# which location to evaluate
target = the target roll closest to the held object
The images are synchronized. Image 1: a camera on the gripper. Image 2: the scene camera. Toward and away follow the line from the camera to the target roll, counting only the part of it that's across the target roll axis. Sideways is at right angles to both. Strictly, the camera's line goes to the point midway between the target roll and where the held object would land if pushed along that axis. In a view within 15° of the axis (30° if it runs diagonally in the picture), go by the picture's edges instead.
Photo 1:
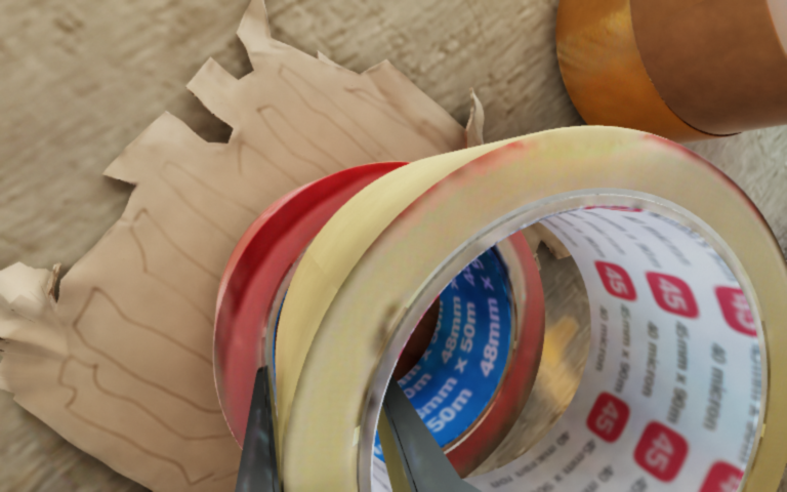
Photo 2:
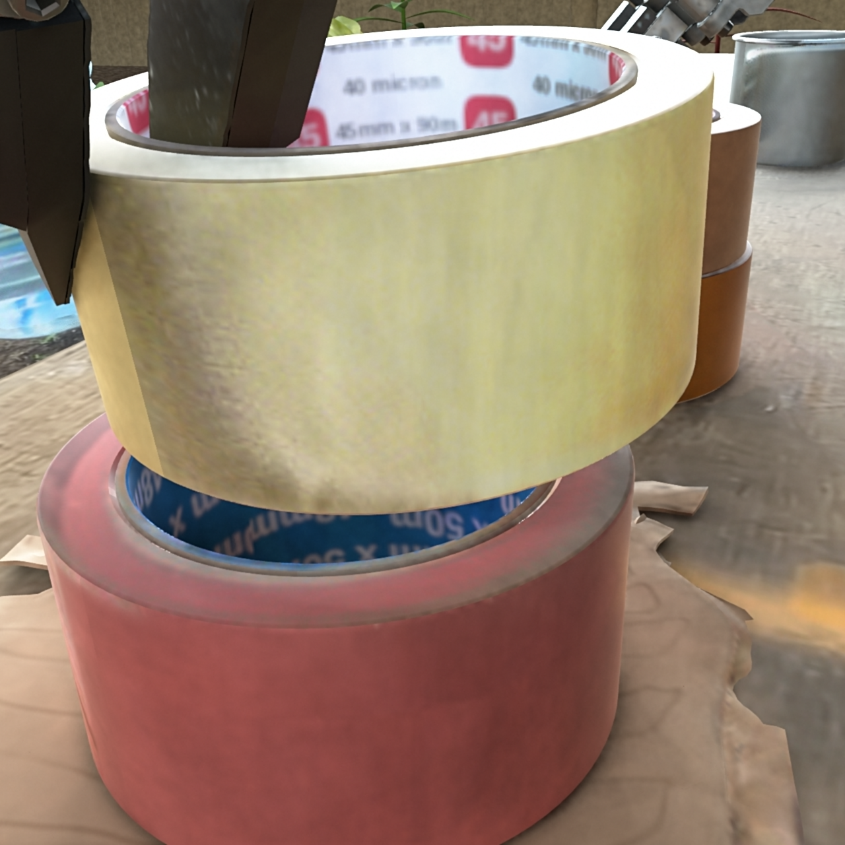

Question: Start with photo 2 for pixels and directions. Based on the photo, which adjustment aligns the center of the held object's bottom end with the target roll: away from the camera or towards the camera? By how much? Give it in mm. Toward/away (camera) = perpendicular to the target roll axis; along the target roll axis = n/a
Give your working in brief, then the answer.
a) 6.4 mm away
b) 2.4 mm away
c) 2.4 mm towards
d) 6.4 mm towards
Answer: Photo 2: leading end at (399, 348), target roll at (340, 446)
Photo 1: leading end at (471, 344), target roll at (404, 339)
Let g be the gap along the axis, d the offset away from photo 2's camera, and s the offset to the right in photo 2
s ≈ 11.3 mm
In photo 2 it looks 16.3 mm out along the axis: 0.89 g + 0.45 d - 0.02 s = 16.3
In photo 1 it looks -8.8 mm across the axis (down is positive): -0.98 d - 0.22 s = -8.8
Solving: g = 15.3 mm, d = 6.4 mm
=> d
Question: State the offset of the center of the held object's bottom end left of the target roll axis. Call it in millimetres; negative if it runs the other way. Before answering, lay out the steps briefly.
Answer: Leading end at (399, 348), target roll at (340, 446)
Gap along the axis ≈ 15.2 mm
Pushed straight on, it lands at (402, 426)
Its miss has a component of 63.0 px right
Scale that way ≈ 5.57 px/mm
Offset = 63.0 / 5.57 = 11.3 mm
=> -11.3
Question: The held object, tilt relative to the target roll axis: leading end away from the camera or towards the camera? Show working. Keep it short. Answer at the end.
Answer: If it were straight, the held object would be seen about 69° from end-on
It's seen about 64° from end-on
Its rear end leans 69 - 64 = 5° towards the camera, so its leading end points away from the camera
=> Away
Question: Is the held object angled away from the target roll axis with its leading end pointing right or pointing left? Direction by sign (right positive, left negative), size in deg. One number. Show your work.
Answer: Leading end at (399, 348)
30 mm back along its center line: (381, 181)
If it were straight, that would be at (392, 176)
The difference has a component of 11.3 px left
At about 6.19 px/mm, that's 11.3 / 6.19 = 1.8 mm
Its rear end leans asin(1.8 / 30) = 3° that way, so its leading end points right
=> 3
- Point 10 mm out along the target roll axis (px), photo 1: (418, 349)
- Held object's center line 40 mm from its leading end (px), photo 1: (571, 418)
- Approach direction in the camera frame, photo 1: [-0.36, -0.06, 0.93]
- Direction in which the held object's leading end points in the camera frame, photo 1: [-0.28, -0.11, 0.95]
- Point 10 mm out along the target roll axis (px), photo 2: (336, 394)
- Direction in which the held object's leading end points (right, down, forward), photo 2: [0.08, 0.86, 0.50]
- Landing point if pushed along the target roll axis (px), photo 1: (444, 331)
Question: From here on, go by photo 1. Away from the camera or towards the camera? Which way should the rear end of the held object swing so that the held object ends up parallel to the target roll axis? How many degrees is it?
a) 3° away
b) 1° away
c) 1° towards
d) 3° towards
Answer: a
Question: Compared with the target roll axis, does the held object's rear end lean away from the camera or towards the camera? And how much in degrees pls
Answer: Towards, 3°
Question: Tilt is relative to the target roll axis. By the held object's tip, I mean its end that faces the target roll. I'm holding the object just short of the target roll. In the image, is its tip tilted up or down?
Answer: Up
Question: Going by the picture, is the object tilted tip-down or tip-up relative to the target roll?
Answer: tip-up
